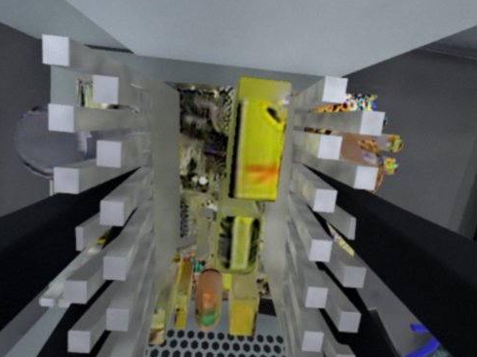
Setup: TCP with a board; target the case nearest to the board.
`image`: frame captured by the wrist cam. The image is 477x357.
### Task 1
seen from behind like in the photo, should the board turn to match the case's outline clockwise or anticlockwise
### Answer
clockwise
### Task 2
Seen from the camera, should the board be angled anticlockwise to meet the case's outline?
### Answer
No
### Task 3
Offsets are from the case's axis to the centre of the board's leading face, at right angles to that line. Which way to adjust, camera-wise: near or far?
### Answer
Far.
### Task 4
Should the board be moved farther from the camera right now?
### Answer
Yes
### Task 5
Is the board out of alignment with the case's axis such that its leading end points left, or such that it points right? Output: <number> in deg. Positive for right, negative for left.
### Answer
0
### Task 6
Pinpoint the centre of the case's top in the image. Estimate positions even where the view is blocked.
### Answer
[187, 198]
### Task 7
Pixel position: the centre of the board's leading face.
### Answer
[223, 199]
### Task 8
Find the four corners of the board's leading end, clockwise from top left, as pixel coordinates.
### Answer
[79, 76], [374, 95], [344, 302], [86, 294]
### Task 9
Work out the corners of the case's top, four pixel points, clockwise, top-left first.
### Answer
[49, 42], [339, 76], [300, 325], [47, 309]
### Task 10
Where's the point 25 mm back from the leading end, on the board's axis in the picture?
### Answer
[223, 227]
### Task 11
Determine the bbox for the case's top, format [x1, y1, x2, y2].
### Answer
[47, 42, 339, 325]
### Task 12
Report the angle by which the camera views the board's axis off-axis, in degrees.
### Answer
23°
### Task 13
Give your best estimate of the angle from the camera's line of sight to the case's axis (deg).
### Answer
24°
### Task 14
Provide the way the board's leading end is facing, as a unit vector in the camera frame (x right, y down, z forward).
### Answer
[-0.02, -0.12, 0.99]
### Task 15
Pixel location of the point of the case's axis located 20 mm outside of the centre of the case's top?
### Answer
[178, 216]
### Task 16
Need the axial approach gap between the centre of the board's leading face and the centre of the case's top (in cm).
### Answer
0.5 cm
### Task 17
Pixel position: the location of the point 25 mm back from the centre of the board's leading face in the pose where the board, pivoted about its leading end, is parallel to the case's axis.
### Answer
[223, 226]
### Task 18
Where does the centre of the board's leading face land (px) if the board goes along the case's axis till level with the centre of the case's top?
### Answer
[223, 195]
